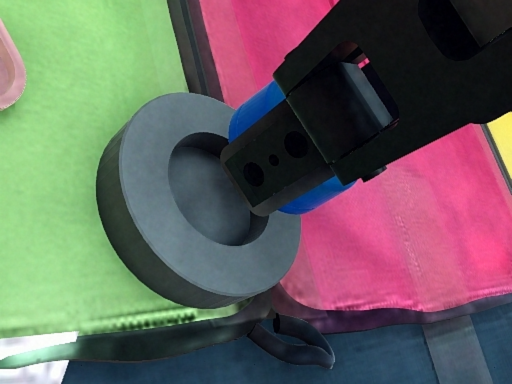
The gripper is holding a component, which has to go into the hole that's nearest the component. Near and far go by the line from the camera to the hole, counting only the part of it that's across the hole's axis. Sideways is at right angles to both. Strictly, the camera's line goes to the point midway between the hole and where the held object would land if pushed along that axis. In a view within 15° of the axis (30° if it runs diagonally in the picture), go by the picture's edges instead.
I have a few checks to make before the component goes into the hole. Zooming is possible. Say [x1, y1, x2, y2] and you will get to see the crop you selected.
[130, 80, 350, 300]
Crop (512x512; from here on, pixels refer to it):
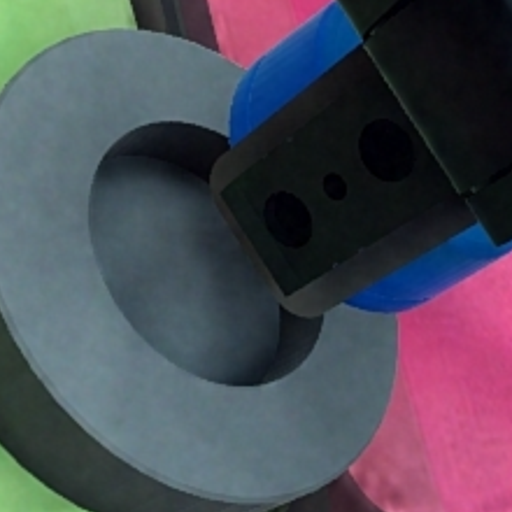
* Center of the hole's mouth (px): (214,249)
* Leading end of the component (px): (342,181)
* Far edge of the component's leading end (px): (411,134)
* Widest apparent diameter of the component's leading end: 293 px
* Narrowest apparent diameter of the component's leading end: 181 px
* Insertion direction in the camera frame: [-0.63, 0.40, 0.67]
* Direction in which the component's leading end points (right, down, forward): [-0.62, 0.40, 0.67]
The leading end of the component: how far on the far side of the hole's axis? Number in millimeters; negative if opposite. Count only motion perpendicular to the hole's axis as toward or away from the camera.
+3.9
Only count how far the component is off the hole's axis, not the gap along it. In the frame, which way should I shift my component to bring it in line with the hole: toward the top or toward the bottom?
top
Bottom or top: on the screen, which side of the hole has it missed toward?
bottom
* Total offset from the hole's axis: 4.4 mm
